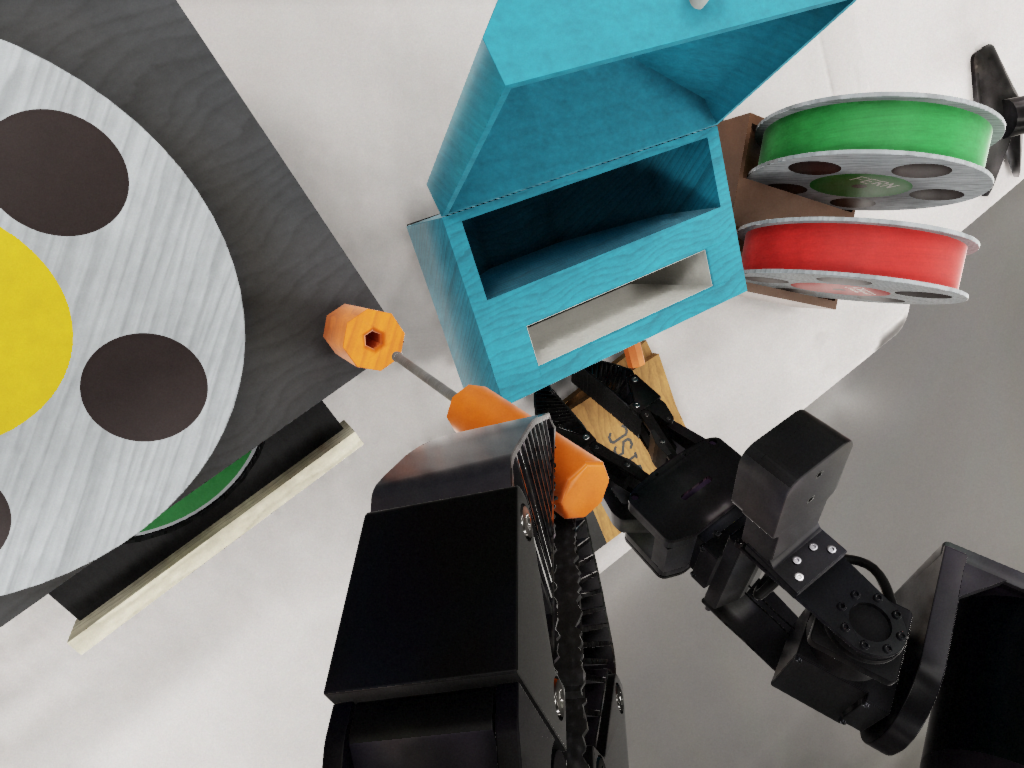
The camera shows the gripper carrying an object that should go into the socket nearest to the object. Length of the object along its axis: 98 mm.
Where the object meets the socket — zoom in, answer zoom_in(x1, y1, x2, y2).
zoom_in(330, 270, 440, 380)
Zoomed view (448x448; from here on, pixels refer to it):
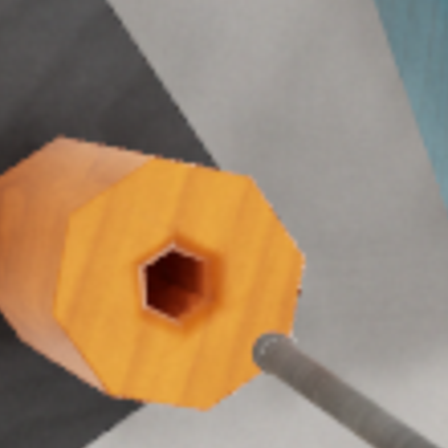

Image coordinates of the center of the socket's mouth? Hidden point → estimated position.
(181, 285)

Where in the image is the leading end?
(264, 346)

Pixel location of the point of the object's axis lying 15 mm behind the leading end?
(346, 404)

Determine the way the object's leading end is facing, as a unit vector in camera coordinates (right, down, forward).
[-0.57, -0.34, 0.74]

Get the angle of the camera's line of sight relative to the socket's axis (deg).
14

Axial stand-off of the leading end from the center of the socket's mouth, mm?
Hard to tell when looking along the axis: about 18 to 43 mm. A look from the side would settle it.

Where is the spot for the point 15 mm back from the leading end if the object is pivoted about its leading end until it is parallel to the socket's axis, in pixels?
(315, 368)

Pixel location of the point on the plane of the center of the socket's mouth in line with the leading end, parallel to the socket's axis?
(196, 316)

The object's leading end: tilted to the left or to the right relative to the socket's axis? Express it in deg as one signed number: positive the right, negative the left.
-10

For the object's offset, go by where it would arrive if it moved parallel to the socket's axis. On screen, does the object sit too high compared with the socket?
No

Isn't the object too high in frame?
No

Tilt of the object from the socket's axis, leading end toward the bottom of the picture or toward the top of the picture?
Up

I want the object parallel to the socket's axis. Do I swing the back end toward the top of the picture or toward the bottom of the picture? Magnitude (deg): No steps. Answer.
12° up
